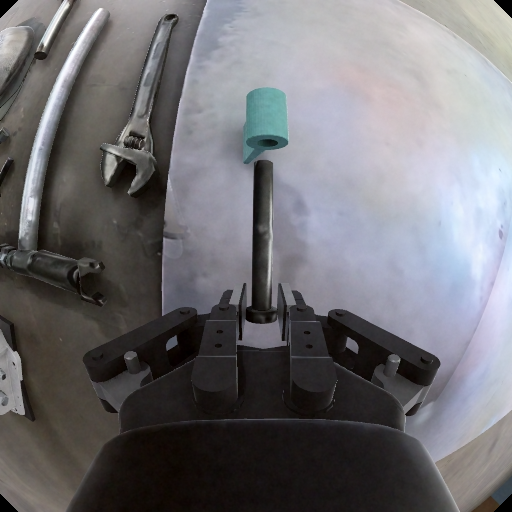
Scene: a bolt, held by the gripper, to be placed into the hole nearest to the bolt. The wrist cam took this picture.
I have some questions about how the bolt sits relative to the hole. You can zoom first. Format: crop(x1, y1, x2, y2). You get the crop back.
crop(190, 130, 310, 250)
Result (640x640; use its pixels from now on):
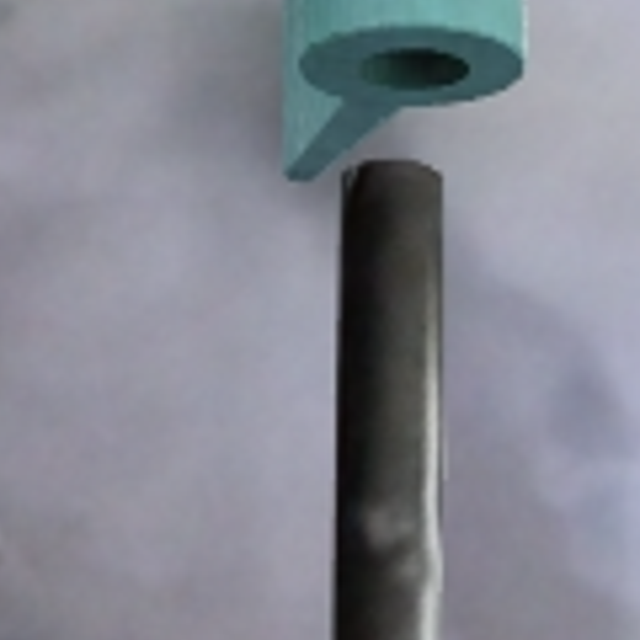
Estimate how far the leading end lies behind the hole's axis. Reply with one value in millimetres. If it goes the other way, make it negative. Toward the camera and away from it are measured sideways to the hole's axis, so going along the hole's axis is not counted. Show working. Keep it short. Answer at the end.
Leading end at (391, 175), hole at (412, 70)
Gap along the axis ≈ 15.5 mm
Pushed straight in, it lands at (390, 64)
Its miss has a component of 5.5 px toward the viewer
Scale that way ≈ 2.72 px/mm
Offset = 5.5 / 2.72 = 2.0 mm
Answer: -2.0
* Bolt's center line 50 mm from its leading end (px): (388, 563)
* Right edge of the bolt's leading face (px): (444, 175)
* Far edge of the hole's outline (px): (412, 89)
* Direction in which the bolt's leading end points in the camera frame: [0.01, -1.00, -0.03]
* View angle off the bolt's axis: 69°
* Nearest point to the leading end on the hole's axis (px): (414, 179)
